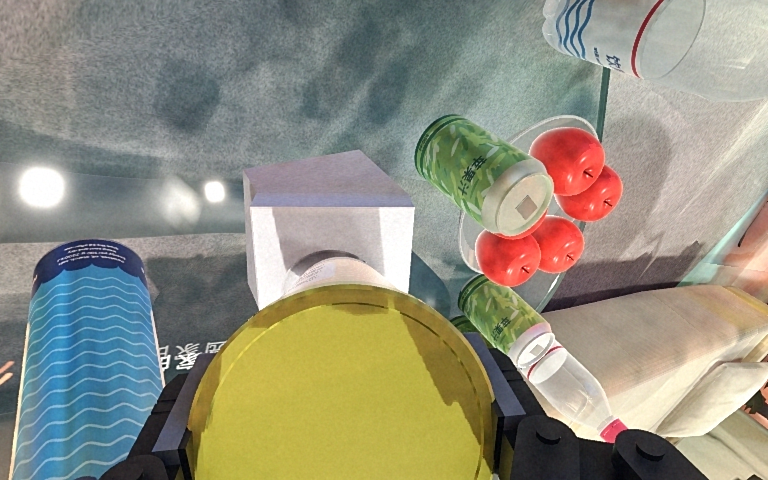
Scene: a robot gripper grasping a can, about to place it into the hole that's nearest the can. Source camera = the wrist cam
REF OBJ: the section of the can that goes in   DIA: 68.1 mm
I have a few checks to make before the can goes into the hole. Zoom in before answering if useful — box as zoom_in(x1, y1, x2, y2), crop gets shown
zoom_in(100, 100, 480, 480)
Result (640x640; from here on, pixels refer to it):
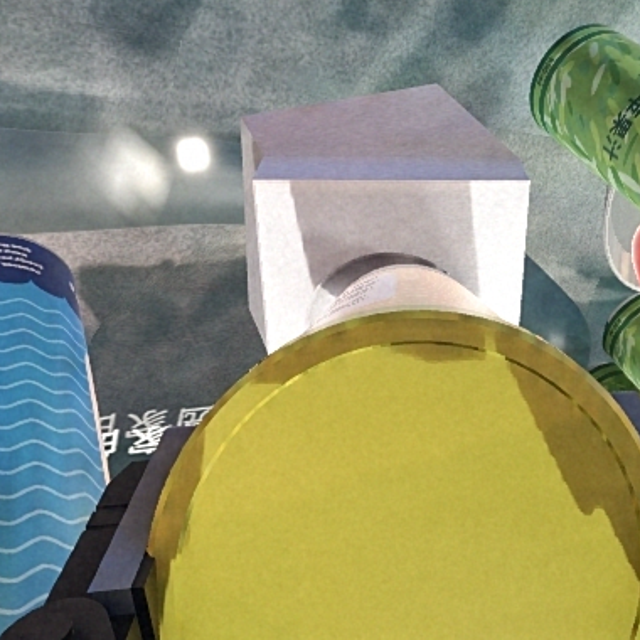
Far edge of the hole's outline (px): (390, 396)
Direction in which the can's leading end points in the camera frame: [-0.11, 0.00, 0.99]
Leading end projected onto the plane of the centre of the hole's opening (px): (405, 327)

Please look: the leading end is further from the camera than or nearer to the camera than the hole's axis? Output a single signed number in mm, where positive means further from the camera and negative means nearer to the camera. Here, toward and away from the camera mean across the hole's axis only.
0.1
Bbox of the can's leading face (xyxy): [321, 263, 488, 431]
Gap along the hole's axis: 15.5 mm
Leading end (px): (405, 347)

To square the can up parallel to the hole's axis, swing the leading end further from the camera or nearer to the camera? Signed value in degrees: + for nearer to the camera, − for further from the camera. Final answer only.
24

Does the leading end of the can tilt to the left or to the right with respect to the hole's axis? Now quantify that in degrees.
0 deg
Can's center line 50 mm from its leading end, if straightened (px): (409, 427)
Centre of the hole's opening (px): (389, 327)
